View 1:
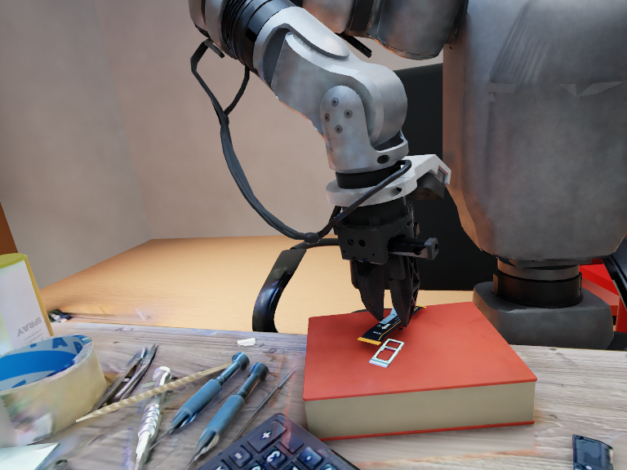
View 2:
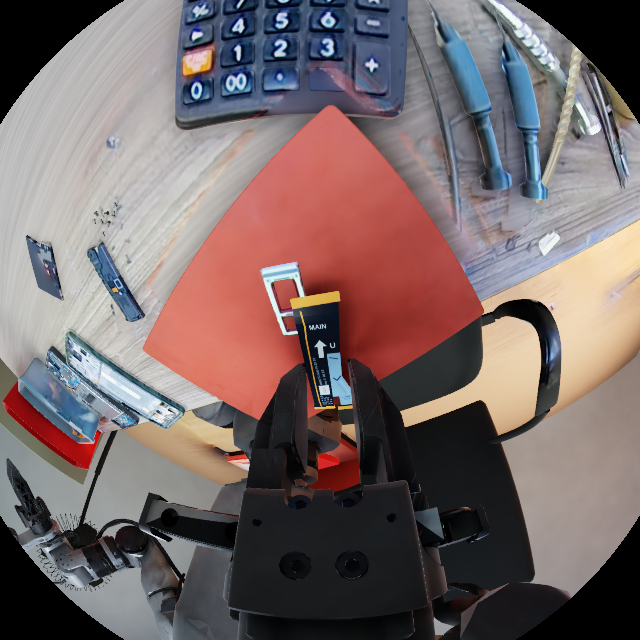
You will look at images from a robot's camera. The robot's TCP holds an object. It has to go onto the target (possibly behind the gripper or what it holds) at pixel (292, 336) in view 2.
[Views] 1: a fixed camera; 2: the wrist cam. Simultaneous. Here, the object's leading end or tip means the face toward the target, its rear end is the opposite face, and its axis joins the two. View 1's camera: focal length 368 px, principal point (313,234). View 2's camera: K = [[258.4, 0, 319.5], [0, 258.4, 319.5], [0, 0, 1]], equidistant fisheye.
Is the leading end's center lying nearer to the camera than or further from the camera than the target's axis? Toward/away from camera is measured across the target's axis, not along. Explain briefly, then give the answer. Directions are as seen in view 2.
View 2: leading end at (324,368), target at (292,336)
View 1: leading end at (395,321), target at (401,341)
Let g be the gap along the axis, d the offset away from view 2's camera, and s the offset to the right in view 2
s ≈ 16.2 mm
In view 2 it looks 13.6 mm out along the axis: 0.67 g + 0.74 d - 0.07 s = 13.6
In view 1 it looks -4.2 mm across the axis (right is positive): 0.62 d - 0.78 s = -4.2
Solving: g = 7.0 mm, d = 13.6 mm
Answer: Further
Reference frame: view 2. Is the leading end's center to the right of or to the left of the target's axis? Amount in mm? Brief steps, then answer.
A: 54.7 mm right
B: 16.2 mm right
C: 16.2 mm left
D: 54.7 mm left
Leading end at (324,368), target at (292,336)
Gap along the axis ≈ 6.9 mm
Pushed straight on, it lands at (324,358)
Its miss has a component of 32.7 px to the right
Scale that way ≈ 2.02 px/mm
Offset = 32.7 / 2.02 = 16.2 mm
Answer: B
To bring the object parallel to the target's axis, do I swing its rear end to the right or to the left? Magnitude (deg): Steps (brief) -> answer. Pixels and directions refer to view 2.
Leading end at (324,368)
10 mm back along its center line: (324,385)
If it were straight, that would be at (324,384)
The difference has a component of 0.4 px to the right
At about 2.12 px/mm, that's 0.4 / 2.12 = 0.2 mm
Its rear end leans asin(0.2 / 10) = 1° that way, so its leading end points to the left
Answer: Left, 1°
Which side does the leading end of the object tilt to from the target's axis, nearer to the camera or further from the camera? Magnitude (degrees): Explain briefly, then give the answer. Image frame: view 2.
If it were straight, the object would be seen about 49° from end-on
It's seen about 54° from end-on
Its rear end leans 54 - 49 = 5° further from the camera, so its leading end points nearer to the camera
Answer: Nearer, 5°
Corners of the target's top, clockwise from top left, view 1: (307,316), (471,300), (541,378), (302,399)
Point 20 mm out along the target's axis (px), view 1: (400,320)
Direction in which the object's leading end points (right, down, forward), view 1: [0.06, 0.98, 0.20]
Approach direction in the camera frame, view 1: [0.11, 0.96, 0.27]
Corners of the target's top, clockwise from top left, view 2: (330,100), (488,312), (281,431), (140,350)
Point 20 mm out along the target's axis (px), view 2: (288,367)
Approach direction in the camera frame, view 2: [0.01, -0.62, 0.79]
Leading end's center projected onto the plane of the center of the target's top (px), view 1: (395,328)
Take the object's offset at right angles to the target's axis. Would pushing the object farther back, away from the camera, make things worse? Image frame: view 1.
Yes
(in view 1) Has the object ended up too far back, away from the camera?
Yes
